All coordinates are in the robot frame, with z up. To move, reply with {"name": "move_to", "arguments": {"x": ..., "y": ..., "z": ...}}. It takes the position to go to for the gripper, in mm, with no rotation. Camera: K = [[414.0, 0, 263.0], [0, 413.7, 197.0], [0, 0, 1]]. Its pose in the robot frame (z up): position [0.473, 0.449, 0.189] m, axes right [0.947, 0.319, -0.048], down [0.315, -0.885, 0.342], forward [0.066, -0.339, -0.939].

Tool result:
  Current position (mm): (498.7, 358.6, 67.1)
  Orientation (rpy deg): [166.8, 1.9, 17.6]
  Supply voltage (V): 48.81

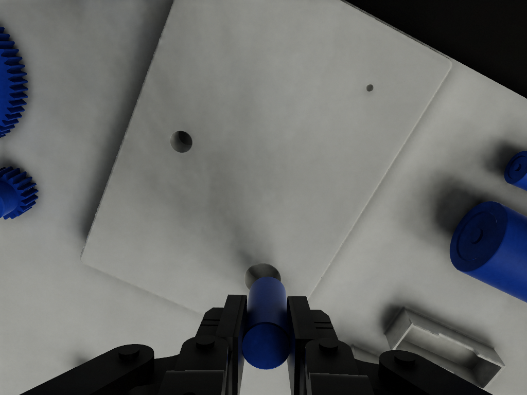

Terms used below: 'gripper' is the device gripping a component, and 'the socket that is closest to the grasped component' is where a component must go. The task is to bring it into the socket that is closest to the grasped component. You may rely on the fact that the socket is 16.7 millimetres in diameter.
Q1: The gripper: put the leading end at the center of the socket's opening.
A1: {"name": "move_to", "arguments": {"x": 496.0, "y": 357.9, "z": 55.4}}
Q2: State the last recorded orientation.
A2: [166.8, 1.9, 17.6]
